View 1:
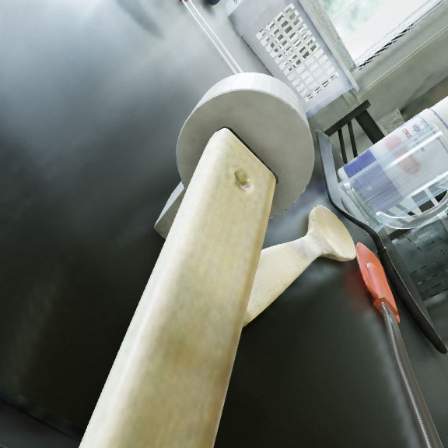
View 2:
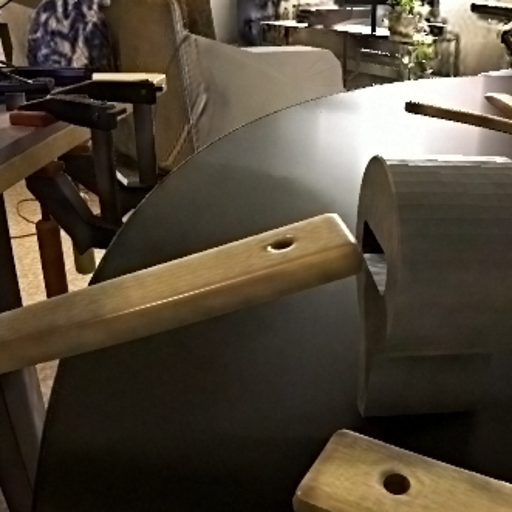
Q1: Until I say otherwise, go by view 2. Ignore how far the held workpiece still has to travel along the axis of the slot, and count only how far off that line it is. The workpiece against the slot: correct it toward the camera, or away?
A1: toward the camera
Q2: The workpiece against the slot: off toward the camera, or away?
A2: away
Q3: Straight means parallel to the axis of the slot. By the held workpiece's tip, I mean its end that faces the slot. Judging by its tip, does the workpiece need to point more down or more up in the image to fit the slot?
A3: down
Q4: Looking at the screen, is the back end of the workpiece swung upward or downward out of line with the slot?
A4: downward
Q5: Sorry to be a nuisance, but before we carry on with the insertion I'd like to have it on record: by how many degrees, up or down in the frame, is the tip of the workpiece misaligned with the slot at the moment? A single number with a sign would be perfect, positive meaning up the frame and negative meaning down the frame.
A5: +17°
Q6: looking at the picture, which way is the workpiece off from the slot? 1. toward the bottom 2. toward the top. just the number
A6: 2
